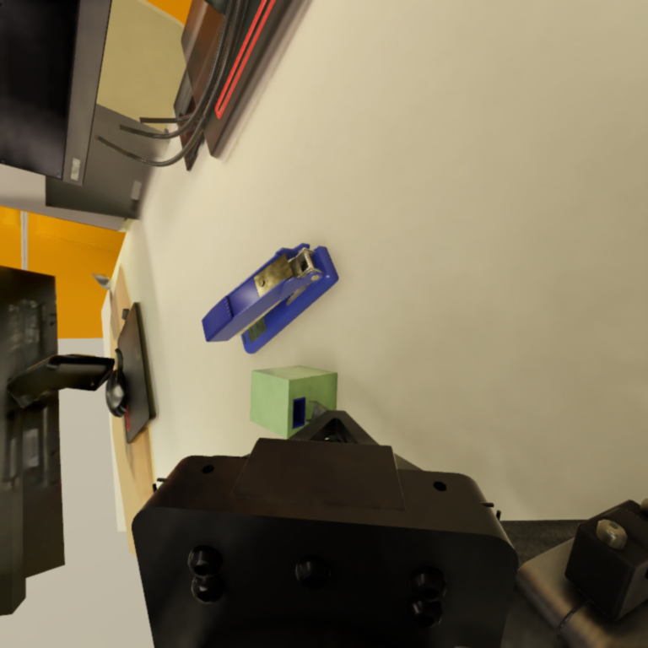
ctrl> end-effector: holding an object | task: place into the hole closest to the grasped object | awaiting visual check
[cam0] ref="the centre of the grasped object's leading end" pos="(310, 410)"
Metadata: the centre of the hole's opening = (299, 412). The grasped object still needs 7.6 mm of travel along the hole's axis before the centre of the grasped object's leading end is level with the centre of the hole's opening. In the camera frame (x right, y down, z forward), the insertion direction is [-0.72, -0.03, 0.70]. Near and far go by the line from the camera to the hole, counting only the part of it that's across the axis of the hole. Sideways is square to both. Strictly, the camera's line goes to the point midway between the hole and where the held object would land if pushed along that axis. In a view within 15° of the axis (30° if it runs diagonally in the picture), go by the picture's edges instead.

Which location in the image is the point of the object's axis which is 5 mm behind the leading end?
(315, 413)
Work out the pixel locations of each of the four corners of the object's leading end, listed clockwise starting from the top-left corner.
(309, 400), (316, 400), (311, 419), (304, 420)
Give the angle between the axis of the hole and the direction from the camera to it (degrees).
44.3°
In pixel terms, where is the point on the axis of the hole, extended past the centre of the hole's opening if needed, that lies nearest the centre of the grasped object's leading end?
(307, 415)
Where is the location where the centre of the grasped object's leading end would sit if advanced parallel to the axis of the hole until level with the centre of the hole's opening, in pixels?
(301, 407)
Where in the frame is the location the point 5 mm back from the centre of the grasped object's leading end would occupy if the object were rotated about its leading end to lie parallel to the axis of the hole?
(315, 412)
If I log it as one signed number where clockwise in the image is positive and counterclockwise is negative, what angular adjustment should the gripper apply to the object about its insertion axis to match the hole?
-8.4°
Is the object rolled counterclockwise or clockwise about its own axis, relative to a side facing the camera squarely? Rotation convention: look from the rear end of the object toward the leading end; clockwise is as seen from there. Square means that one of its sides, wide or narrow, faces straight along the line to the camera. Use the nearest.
Counterclockwise
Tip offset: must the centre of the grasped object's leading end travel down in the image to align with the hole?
Yes
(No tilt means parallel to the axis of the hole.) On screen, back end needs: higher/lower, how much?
Higher, 11.0°
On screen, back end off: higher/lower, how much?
Lower, 11.0°
